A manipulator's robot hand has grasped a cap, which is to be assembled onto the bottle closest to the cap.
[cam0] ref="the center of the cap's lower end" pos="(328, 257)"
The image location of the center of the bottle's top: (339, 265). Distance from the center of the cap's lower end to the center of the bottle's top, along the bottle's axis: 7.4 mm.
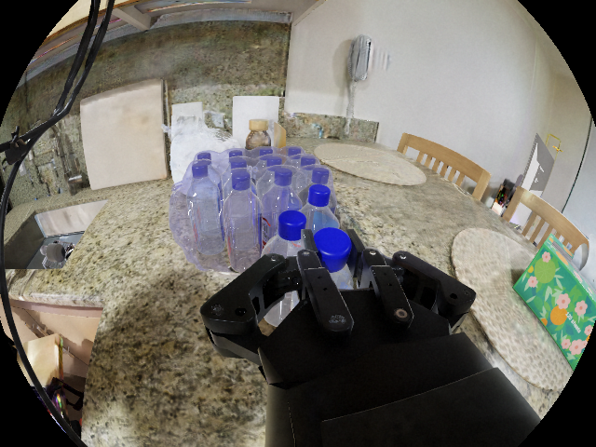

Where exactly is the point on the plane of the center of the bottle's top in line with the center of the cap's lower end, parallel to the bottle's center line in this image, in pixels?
(327, 263)
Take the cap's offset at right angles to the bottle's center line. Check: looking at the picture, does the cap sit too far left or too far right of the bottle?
Too far left
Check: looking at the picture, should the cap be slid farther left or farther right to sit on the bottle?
Farther right
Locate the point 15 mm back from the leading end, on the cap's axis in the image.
(331, 244)
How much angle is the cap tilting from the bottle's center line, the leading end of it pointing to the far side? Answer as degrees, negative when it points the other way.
+11
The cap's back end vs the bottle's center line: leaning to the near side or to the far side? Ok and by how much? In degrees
11° to the near side
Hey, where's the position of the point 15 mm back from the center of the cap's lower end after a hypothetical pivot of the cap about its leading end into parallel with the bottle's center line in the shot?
(332, 242)
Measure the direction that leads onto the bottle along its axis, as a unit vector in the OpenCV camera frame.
[-0.09, 0.82, 0.56]
